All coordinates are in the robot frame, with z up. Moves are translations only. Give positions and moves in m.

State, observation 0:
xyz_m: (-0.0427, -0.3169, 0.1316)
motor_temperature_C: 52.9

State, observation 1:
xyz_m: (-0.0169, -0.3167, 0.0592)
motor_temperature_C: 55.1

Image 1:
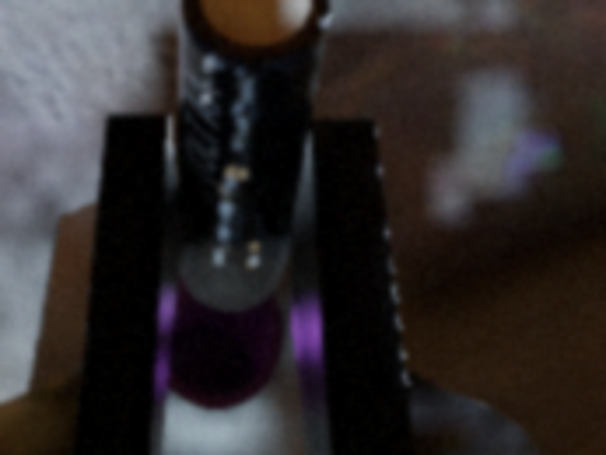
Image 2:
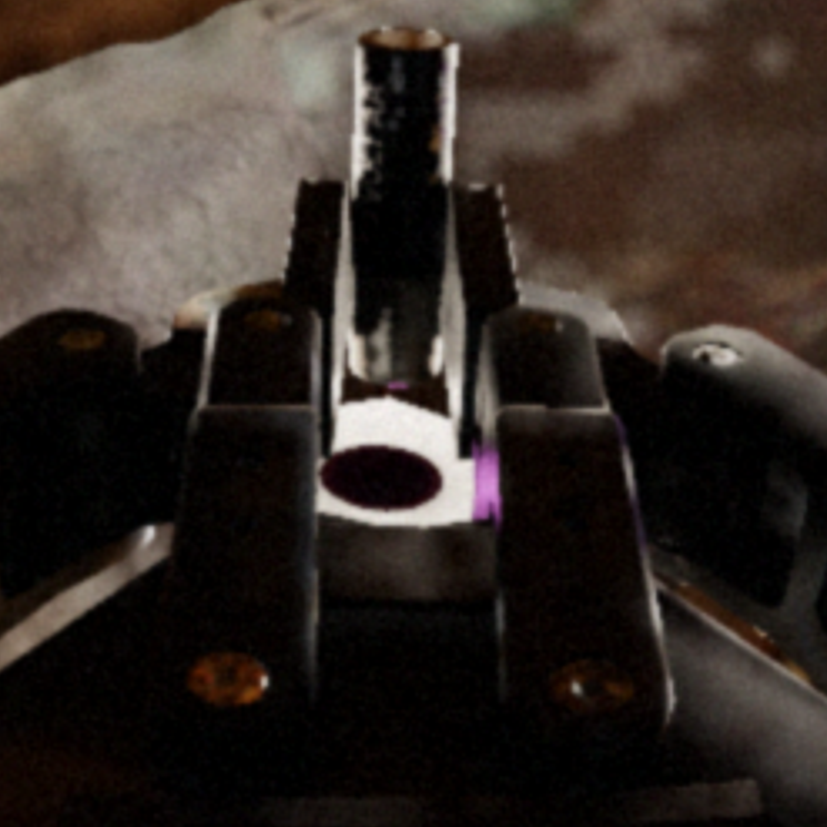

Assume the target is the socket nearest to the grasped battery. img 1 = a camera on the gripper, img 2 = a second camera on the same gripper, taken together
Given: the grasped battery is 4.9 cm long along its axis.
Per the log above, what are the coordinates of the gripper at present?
(-0.0169, -0.3167, 0.0592)
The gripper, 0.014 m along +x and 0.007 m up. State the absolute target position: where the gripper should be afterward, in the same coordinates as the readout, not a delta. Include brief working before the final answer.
Now at (-0.0169, -0.3167, 0.0592)
Move by (0.0140, 0.0000, 0.0070)
x: -0.0169 + 0.0140 = -0.0029
y: -0.3167 + 0.0000 = -0.3167
z: 0.0592 + 0.0070 = 0.0662
=> (-0.0029, -0.3167, 0.0662)
